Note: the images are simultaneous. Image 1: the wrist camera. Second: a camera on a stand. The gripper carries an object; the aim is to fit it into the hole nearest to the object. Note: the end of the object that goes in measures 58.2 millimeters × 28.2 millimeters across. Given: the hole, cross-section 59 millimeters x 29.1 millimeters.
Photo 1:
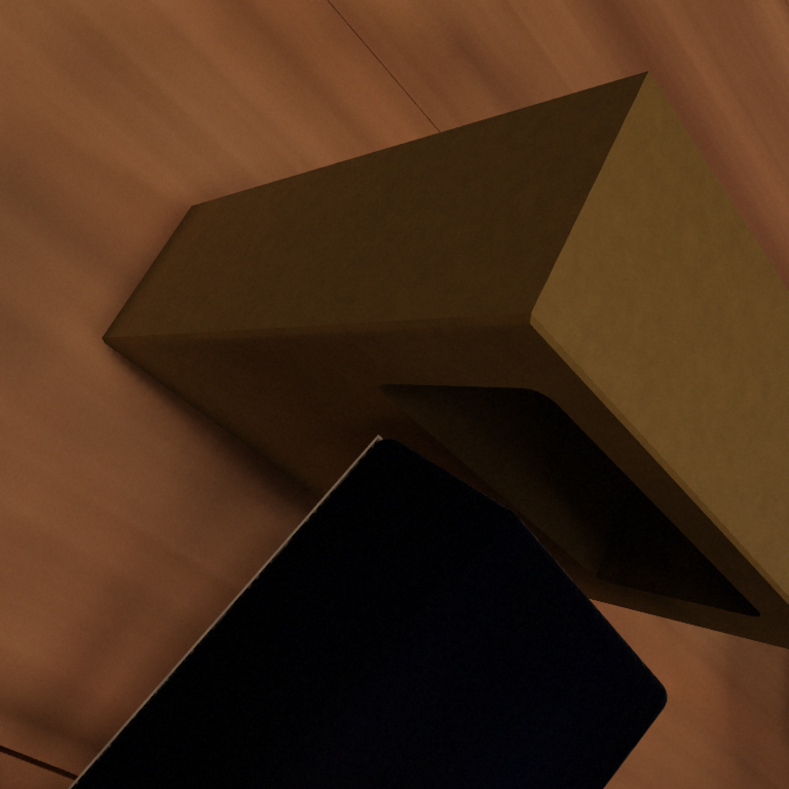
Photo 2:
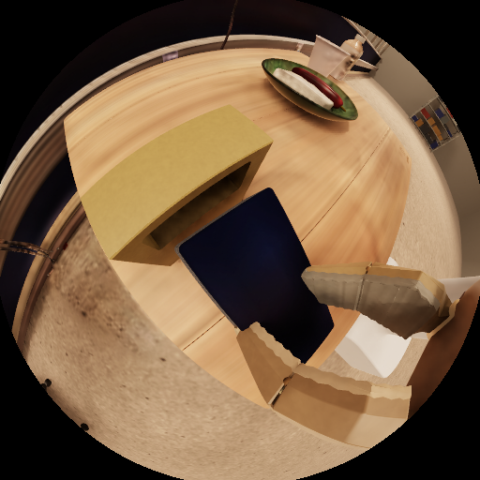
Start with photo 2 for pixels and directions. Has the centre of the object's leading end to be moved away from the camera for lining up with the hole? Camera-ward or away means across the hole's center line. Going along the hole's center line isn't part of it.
no

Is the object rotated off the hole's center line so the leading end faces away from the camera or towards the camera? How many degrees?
14° towards

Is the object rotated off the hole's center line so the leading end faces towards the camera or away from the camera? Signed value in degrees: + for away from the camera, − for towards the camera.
-14

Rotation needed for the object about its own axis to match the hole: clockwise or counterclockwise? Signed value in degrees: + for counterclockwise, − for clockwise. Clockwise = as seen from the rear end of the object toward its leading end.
8

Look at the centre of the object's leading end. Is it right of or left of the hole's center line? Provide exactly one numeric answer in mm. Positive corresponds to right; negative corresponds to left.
5.2

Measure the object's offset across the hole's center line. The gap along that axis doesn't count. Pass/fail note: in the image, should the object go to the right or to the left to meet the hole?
To the left
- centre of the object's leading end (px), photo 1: (540, 569)
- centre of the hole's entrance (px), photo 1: (577, 506)
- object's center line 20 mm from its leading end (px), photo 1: (452, 678)
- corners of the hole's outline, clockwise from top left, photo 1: (372, 383), (541, 388), (766, 619), (599, 581)
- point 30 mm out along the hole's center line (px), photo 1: (488, 715)
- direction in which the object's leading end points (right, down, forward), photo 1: [0.65, -0.74, 0.16]
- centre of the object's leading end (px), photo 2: (220, 215)
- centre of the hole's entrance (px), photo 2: (200, 207)
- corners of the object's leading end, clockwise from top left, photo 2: (172, 246), (246, 196), (271, 184), (177, 247)
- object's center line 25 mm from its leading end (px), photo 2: (245, 254)
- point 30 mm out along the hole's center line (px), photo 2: (241, 256)
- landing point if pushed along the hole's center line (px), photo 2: (211, 204)
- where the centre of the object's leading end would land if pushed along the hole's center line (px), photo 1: (560, 523)
